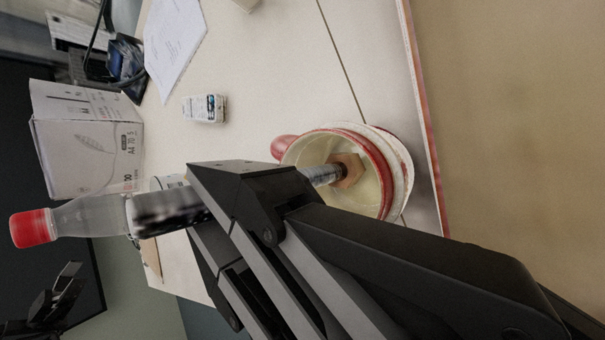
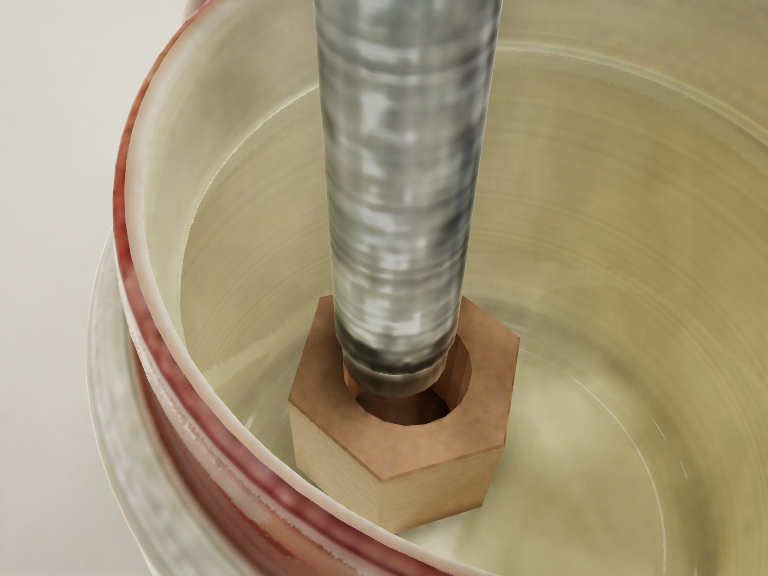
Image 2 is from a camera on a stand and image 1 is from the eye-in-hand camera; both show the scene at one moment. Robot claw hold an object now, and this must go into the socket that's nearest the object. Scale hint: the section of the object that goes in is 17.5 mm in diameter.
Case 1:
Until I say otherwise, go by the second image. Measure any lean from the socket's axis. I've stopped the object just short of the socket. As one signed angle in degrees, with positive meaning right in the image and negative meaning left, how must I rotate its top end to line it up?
2°
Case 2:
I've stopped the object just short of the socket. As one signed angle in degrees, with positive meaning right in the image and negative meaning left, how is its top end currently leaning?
-2°
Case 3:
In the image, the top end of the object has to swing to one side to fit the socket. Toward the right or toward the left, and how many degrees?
Toward the right, 2°
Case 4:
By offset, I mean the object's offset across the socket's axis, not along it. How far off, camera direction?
1 mm too far from the camera.
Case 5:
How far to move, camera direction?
1 mm toward the camera.
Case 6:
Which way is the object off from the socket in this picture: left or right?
left
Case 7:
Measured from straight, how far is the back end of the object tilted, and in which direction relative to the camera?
3°, away from the camera
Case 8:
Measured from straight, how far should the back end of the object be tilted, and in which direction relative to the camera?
3°, toward the camera
